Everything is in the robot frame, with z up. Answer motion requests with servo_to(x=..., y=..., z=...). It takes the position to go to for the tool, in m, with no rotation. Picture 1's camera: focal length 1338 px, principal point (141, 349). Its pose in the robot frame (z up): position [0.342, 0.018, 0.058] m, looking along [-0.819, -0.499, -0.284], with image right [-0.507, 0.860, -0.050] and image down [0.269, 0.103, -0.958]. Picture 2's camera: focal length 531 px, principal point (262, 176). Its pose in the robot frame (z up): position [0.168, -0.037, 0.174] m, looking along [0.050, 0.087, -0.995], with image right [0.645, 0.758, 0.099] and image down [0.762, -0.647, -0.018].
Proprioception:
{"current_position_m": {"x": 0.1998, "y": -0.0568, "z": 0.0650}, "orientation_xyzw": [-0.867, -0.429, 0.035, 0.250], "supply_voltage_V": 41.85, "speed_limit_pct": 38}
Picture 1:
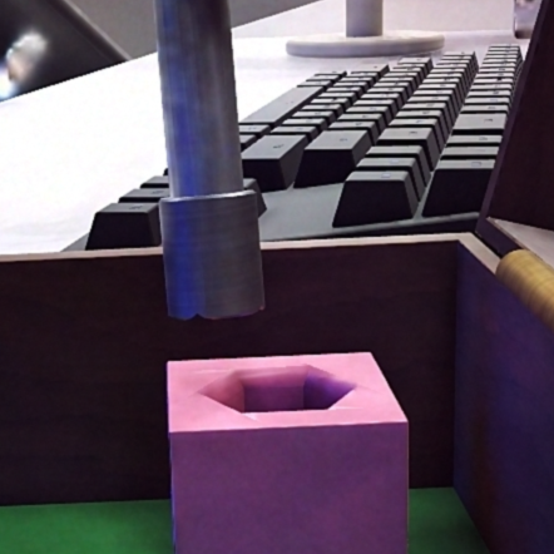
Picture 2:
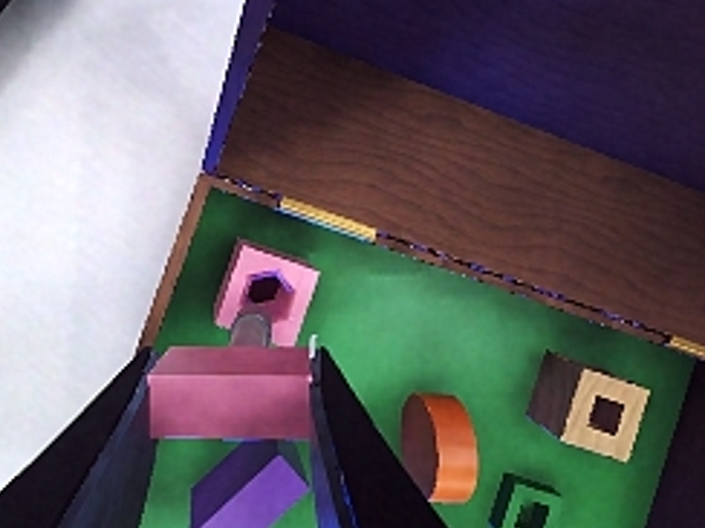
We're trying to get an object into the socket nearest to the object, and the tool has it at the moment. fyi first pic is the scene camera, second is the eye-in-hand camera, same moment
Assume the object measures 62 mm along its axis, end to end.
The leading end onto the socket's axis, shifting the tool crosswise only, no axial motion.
servo_to(x=0.1991, y=-0.0495, z=0.0650)
